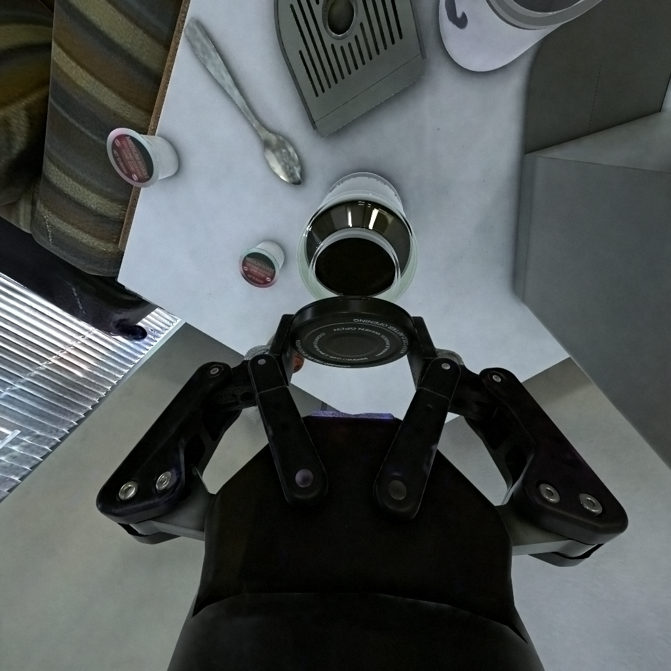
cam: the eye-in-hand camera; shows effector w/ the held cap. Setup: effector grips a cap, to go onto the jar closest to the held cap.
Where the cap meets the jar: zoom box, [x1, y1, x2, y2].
[200, 180, 480, 460]
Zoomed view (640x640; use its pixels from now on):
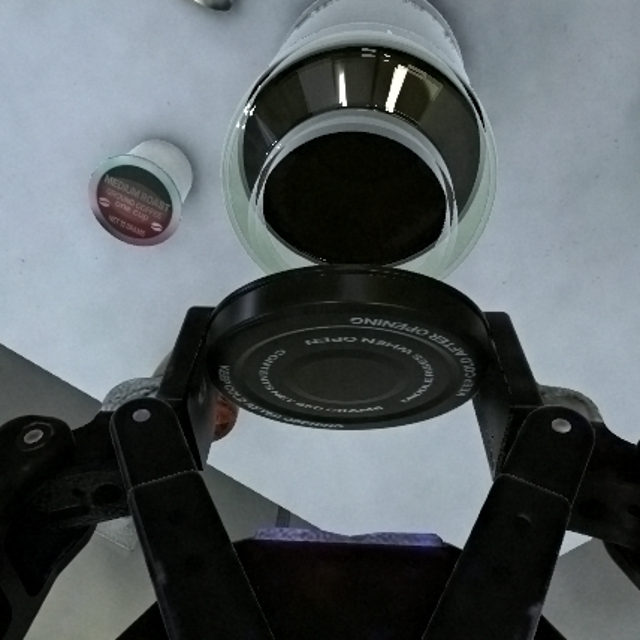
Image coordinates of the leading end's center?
(345, 344)
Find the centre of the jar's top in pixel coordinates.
(350, 230)
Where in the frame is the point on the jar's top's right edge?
(456, 240)
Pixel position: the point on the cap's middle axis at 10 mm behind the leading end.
(345, 382)
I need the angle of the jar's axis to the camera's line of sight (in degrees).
25°
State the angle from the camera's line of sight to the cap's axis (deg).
62°
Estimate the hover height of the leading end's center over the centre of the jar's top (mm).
42.2 mm
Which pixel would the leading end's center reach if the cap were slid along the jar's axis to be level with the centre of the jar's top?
(354, 263)
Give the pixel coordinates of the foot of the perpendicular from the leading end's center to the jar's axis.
(341, 307)
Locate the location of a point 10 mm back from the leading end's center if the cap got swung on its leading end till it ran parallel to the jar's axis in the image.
(343, 369)
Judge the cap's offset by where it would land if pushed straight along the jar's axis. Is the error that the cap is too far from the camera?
Yes
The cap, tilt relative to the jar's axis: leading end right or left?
Left
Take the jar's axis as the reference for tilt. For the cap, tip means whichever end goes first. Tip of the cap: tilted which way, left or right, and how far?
5° to the left
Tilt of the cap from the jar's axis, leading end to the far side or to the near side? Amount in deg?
Near side, 26°
